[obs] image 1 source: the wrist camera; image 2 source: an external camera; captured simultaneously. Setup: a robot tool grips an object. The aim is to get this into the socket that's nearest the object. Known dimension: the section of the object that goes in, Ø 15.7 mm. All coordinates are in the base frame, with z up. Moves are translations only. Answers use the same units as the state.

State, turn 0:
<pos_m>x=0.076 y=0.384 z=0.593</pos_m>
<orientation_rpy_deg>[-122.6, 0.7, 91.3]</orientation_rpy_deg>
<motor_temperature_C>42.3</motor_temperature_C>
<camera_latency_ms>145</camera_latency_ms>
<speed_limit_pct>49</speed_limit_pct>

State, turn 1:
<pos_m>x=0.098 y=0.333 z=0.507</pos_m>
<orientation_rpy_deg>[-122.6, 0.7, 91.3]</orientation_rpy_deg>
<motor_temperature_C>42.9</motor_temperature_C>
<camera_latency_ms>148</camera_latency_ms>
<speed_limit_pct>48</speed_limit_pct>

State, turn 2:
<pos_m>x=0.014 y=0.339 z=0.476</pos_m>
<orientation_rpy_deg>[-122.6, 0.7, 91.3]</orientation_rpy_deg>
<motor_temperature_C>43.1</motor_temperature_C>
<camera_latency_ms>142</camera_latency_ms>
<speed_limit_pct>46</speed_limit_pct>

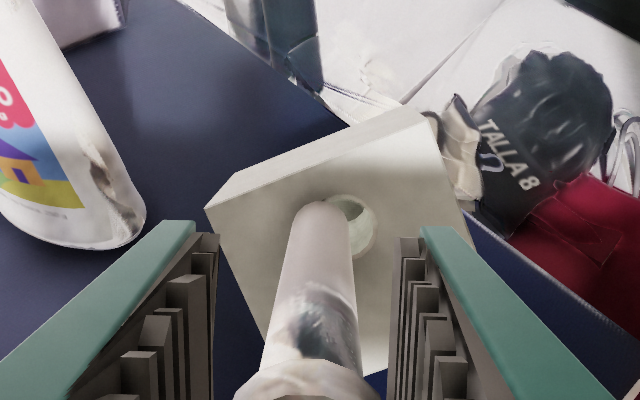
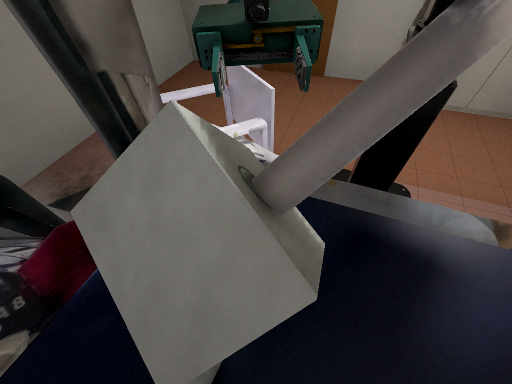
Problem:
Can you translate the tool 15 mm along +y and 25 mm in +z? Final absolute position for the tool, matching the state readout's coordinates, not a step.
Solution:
x=0.014 y=0.354 z=0.501
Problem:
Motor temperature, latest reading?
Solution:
43.1 C
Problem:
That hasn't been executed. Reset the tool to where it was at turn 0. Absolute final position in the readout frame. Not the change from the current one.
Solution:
x=0.076 y=0.384 z=0.593
